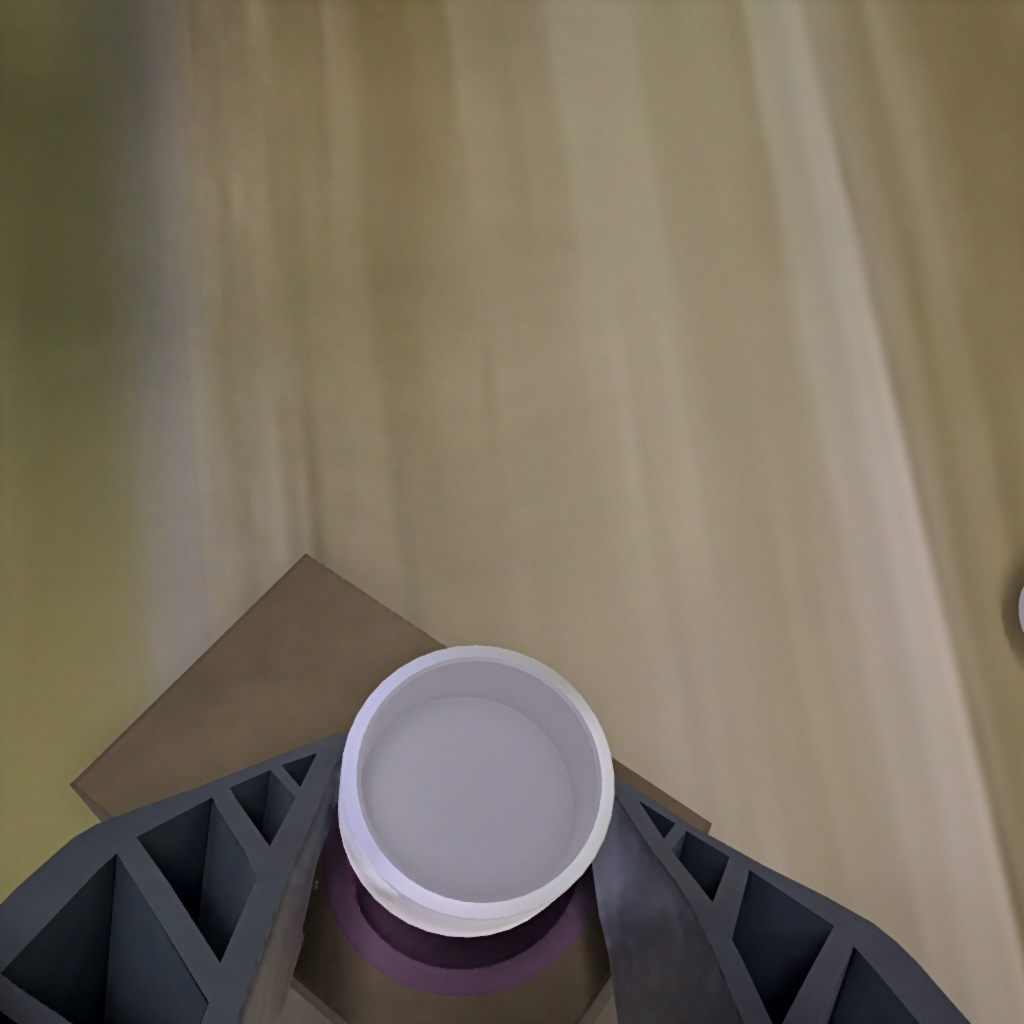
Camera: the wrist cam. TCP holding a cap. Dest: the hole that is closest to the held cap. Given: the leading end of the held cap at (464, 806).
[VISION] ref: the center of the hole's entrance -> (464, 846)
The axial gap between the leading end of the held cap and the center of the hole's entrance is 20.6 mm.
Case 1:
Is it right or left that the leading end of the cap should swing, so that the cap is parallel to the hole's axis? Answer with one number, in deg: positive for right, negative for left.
9
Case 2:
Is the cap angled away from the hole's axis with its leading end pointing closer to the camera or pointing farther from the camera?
Farther
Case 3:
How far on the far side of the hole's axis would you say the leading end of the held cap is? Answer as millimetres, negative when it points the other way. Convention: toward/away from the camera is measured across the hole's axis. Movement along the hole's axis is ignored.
-3.0
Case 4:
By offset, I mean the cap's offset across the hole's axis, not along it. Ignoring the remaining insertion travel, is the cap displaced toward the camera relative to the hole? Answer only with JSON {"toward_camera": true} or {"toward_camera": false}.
{"toward_camera": true}
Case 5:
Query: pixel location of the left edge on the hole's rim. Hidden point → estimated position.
(346, 866)
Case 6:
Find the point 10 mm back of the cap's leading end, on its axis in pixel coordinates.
(475, 784)
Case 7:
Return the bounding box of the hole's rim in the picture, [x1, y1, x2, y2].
[347, 738, 581, 969]
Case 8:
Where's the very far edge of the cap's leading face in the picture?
(449, 686)
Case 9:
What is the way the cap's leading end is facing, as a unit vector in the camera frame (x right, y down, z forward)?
[-0.16, 0.46, 0.88]
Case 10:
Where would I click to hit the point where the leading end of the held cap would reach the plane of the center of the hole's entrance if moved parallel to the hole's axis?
(472, 868)
